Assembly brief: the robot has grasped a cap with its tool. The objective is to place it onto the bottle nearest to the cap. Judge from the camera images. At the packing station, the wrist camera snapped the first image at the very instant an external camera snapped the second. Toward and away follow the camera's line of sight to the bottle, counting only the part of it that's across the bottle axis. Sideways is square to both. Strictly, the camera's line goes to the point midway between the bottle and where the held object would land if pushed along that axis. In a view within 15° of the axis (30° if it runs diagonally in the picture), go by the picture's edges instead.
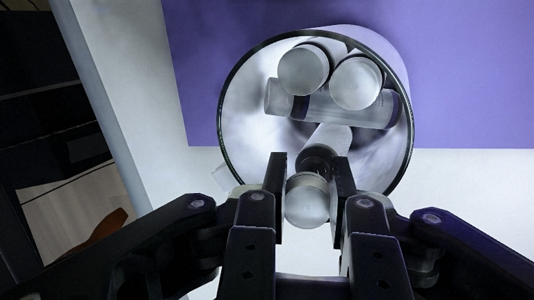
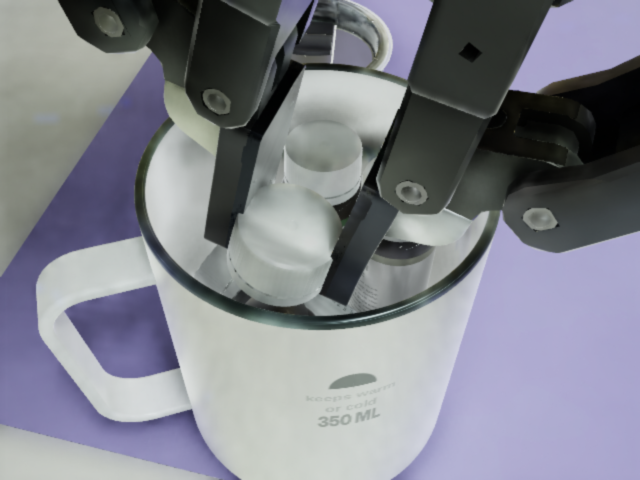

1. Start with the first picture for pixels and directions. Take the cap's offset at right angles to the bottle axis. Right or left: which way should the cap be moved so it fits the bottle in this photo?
left

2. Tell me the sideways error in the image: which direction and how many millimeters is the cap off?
Right, 1.5 mm

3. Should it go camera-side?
No.

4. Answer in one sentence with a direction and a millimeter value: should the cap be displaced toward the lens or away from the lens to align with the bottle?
It should be displaced 1.1 mm away from the lens.

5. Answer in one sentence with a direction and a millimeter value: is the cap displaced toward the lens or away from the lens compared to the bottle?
It is displaced 1.1 mm toward the lens.

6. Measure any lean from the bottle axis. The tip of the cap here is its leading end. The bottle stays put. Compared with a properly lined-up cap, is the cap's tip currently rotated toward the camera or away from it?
The tip is rotated 6° away from the camera.

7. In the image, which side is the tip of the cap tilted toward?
Left

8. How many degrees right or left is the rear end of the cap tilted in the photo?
12° right.

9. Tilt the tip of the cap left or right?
Right
